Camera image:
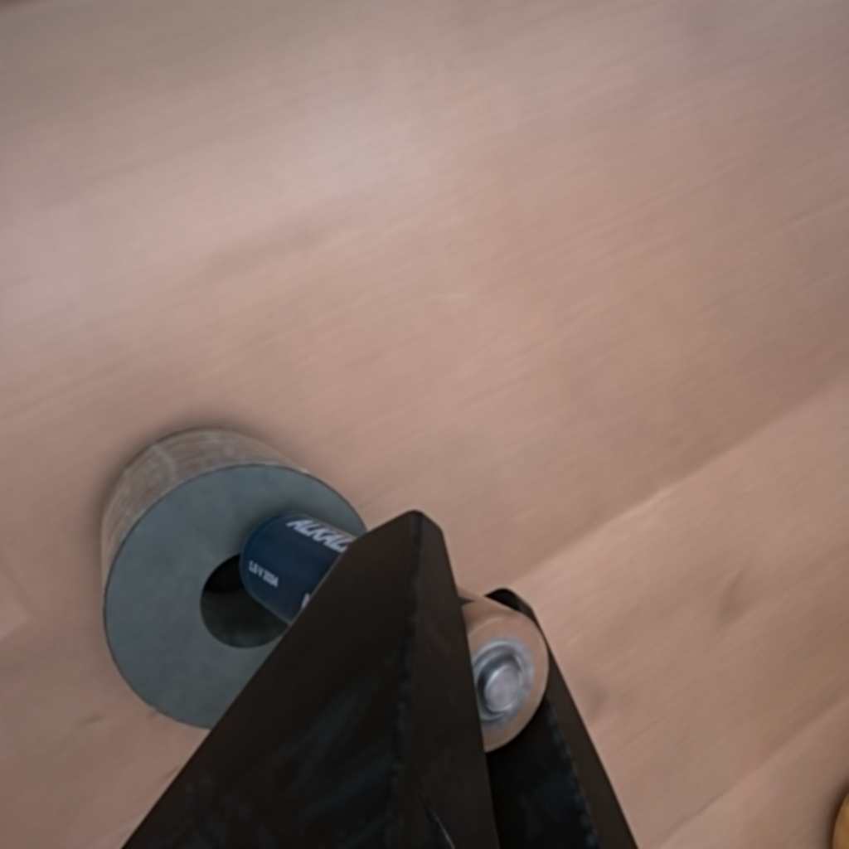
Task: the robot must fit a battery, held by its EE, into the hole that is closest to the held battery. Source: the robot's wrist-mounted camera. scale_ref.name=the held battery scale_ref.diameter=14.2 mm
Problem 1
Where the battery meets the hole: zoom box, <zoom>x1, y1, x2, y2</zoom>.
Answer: <zoom>130, 410, 410, 690</zoom>
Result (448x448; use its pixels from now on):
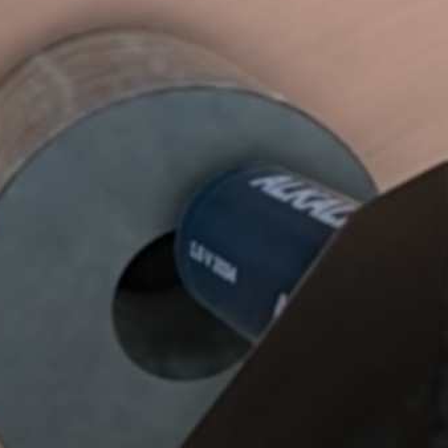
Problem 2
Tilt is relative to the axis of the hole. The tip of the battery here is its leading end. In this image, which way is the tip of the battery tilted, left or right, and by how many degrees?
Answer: Left, 12 degrees
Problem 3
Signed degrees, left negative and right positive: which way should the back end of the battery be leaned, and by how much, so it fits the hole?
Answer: -12°
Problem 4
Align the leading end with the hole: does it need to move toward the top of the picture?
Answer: no
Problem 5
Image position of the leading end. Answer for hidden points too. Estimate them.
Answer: (246, 236)
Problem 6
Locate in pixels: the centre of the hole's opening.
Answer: (193, 304)
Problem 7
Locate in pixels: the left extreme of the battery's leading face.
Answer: (172, 249)
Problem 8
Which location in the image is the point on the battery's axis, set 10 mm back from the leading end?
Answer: (295, 266)
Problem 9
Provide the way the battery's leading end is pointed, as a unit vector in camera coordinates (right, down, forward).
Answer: [-0.57, -0.11, 0.82]
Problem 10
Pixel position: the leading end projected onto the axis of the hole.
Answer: (200, 316)
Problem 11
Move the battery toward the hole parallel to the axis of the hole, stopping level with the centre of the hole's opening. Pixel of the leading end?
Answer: (238, 227)
